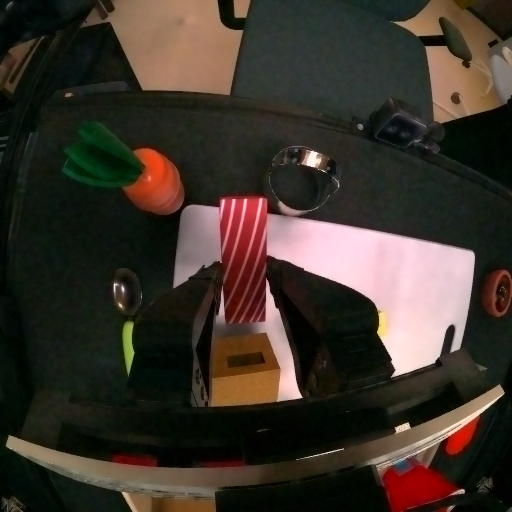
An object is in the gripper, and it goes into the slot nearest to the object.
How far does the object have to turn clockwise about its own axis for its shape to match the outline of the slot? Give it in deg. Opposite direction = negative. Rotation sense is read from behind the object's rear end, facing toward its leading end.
-3
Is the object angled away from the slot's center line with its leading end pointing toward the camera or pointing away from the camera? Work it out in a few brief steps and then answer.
If it were straight, the object would be seen about 53° from end-on
It's seen about 55° from end-on
Its rear end leans 55 - 53 = 2° away from the camera, so its leading end points toward the camera
Answer: toward
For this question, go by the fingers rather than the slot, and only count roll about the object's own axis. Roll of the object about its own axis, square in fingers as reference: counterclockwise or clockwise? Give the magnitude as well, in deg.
counterclockwise, 3°
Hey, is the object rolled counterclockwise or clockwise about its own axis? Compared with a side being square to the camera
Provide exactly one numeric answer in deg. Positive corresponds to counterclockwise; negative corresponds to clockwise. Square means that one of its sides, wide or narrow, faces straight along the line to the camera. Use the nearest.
6
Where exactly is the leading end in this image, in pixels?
(244, 318)
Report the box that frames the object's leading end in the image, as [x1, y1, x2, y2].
[224, 312, 265, 325]
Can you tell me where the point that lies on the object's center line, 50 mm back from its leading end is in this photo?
(243, 243)
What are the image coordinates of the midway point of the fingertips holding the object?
(243, 261)
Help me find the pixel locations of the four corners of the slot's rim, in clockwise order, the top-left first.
(226, 356), (261, 351), (265, 362), (228, 368)
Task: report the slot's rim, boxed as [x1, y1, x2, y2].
[226, 351, 265, 368]
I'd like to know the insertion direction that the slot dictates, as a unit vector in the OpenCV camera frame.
[0.00, 0.92, 0.39]
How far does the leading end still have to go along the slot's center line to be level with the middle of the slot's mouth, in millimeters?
37.3 mm
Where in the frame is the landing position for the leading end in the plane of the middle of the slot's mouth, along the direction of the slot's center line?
(245, 359)
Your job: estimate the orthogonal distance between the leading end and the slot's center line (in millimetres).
0.4 mm
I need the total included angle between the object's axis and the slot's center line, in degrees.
2°
